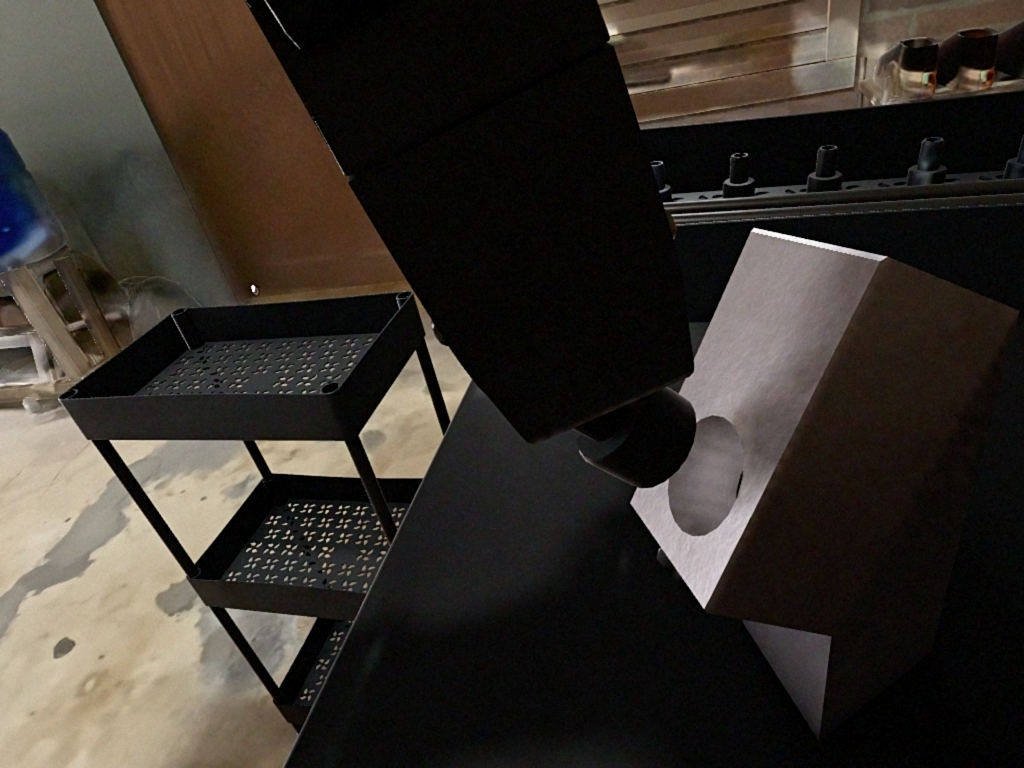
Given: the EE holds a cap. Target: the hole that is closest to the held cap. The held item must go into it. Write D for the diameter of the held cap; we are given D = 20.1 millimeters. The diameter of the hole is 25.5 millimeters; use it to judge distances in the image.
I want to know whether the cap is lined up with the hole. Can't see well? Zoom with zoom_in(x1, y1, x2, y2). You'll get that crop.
zoom_in(460, 320, 760, 620)
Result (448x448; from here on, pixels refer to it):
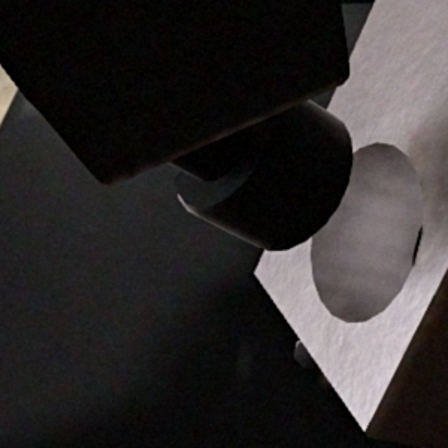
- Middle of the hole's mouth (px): (362, 231)
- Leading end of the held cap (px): (298, 182)
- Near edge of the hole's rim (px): (419, 247)
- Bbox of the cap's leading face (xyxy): [245, 114, 358, 253]
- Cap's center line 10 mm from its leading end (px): (244, 152)
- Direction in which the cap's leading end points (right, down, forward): [0.80, 0.43, 0.41]
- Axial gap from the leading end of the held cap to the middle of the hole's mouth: 13.2 mm
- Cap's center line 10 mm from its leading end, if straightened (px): (233, 165)
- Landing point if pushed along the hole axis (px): (381, 205)
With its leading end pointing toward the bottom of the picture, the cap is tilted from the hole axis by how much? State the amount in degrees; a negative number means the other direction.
+11
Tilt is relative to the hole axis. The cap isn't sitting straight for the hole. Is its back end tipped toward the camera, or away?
Toward
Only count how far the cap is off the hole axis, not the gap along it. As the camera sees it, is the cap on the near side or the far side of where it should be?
the near side
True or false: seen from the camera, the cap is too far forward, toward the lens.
True
